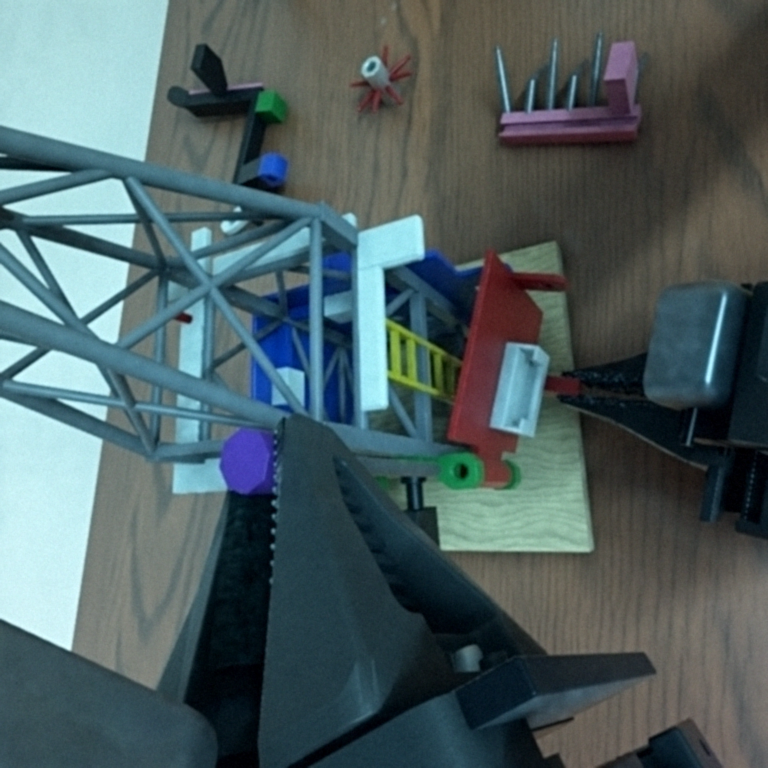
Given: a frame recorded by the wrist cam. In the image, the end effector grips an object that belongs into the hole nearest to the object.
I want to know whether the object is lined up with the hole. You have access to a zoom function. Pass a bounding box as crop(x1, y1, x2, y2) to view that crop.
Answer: crop(400, 420, 500, 520)
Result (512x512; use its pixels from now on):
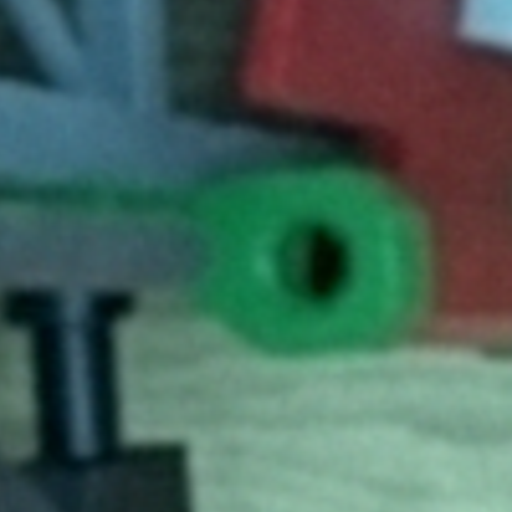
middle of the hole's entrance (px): x=303, y=262
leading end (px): x=204, y=255
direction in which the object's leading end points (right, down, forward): [0.48, 0.15, 0.87]
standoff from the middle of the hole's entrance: 11.4 mm
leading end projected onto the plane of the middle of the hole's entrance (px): x=255, y=260
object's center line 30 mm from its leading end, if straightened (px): x=46, y=240
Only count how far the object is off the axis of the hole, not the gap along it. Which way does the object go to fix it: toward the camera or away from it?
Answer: Toward the camera, 4.5 mm.
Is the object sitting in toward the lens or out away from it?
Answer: out
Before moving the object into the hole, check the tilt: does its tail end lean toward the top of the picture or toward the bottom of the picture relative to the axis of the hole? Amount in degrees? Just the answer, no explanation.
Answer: down, 1°
